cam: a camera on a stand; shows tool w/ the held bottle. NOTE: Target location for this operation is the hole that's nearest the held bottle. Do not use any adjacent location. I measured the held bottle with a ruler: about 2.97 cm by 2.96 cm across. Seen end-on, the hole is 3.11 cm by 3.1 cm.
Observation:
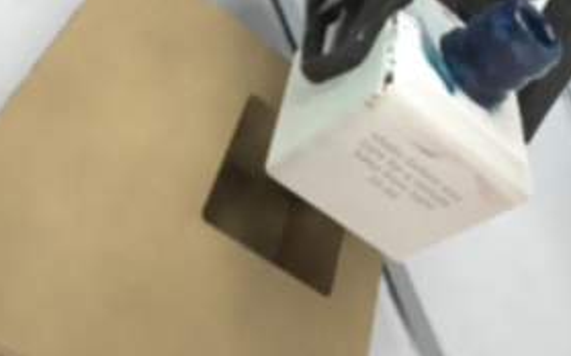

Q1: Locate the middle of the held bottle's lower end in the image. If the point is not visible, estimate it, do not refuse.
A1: (342, 153)

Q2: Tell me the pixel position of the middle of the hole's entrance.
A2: (288, 190)

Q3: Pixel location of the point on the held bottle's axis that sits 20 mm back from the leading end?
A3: (427, 98)

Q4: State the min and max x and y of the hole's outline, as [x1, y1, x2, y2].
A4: [199, 91, 357, 299]

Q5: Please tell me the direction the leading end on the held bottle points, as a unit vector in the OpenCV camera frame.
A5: [-0.65, 0.54, 0.53]

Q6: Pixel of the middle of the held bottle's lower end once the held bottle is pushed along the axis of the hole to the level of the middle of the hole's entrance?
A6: (270, 192)

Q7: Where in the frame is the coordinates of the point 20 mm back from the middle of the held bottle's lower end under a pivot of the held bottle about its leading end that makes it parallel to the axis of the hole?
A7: (426, 107)

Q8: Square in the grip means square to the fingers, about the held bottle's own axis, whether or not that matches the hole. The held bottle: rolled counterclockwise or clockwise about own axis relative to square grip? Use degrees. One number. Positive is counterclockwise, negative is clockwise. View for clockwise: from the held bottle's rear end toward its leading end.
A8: 0.5

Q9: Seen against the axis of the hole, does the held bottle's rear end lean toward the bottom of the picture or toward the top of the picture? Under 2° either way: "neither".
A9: up

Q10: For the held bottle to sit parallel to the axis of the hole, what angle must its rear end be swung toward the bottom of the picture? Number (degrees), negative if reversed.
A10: 3.5

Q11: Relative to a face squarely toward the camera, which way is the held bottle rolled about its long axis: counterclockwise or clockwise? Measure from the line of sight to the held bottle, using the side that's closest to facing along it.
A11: counterclockwise

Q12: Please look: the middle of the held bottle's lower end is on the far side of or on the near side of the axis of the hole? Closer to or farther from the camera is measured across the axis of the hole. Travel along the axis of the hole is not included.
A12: near side

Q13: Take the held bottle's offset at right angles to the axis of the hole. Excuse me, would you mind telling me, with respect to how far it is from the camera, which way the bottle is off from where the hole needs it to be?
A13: Too near the camera

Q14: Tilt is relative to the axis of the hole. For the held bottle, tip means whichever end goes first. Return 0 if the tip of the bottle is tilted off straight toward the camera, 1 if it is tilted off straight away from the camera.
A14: 0

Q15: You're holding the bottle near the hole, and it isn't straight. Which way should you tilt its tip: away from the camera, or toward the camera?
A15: away
